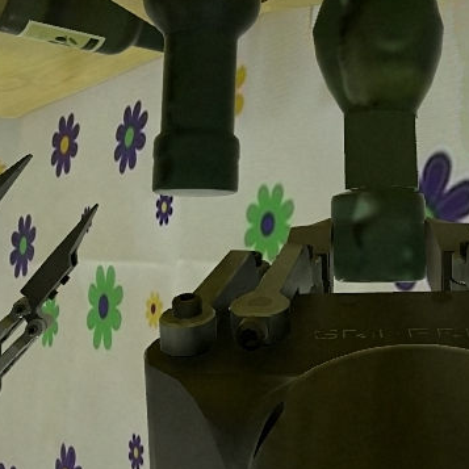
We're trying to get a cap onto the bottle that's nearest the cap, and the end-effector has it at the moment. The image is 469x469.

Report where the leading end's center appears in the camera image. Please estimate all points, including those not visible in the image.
(377, 193)
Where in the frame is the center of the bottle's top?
(382, 190)
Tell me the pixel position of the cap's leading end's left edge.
(331, 194)
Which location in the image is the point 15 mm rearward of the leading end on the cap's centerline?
(378, 238)
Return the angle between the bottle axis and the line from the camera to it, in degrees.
84.2
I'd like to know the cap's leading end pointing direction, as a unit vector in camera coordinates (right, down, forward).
[-0.02, -0.97, 0.23]
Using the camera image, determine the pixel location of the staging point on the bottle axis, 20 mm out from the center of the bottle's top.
(384, 250)
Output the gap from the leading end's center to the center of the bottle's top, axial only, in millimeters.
1.2
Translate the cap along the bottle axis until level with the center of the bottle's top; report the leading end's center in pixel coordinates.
(377, 189)
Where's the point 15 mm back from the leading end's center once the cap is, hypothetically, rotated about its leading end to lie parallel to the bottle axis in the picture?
(378, 238)
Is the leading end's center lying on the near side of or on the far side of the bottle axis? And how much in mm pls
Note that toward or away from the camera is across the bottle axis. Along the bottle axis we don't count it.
Unclear from this view: somewhere between 17.0 mm to the near side and 1.0 mm to the far side. A closer look or another angle would help.
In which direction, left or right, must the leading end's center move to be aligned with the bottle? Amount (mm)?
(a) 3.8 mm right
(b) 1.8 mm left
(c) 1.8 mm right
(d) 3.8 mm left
c
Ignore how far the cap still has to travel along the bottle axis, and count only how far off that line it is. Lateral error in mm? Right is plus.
-1.8 mm
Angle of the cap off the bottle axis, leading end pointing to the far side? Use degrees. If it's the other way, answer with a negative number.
-0.8
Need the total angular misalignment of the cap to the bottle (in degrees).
0.8
